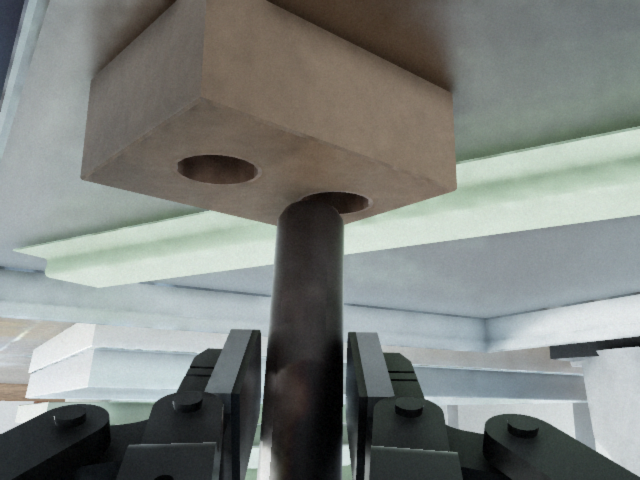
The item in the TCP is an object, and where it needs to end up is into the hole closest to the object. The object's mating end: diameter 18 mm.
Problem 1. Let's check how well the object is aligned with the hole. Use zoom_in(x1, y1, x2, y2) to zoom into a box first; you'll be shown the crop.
zoom_in(110, 90, 500, 480)
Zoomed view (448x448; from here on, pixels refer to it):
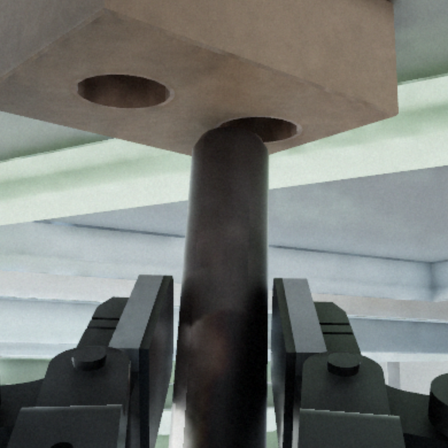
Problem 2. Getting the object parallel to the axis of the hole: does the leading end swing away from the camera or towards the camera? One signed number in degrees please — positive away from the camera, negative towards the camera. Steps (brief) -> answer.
If it were straight, the object would be seen about 73° from end-on
It's seen about 60° from end-on
Its rear end leans 73 - 60 = 13° towards the camera, so its leading end points away from the camera
Final answer: -13
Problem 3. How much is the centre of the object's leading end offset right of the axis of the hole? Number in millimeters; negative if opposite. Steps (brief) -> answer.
Leading end at [230, 143], hole at [257, 130]
Gap along the axis ≈ 3.4 mm
Pushed straight in, it lands at [231, 129]
Its miss has a component of 26.9 px left
Scale that way ≈ 4.27 px/mm
Offset = 26.9 / 4.27 = 6.3 mm
Final answer: -6.3
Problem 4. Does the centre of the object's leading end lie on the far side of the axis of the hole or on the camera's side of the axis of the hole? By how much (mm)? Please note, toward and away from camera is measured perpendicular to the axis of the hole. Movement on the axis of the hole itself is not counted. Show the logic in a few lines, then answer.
Leading end at [230, 143], hole at [257, 130]
Gap along the axis ≈ 3.4 mm
Pushed straight in, it lands at [231, 129]
Its miss has a component of 0.6 px towards the camera
Scale that way ≈ 1.34 px/mm
Offset = 0.6 / 1.34 = 0.4 mm
Final answer: 0.4 mm to the camera's side
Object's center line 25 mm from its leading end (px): [226, 242]
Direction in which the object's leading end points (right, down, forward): [0.03, -0.88, 0.47]
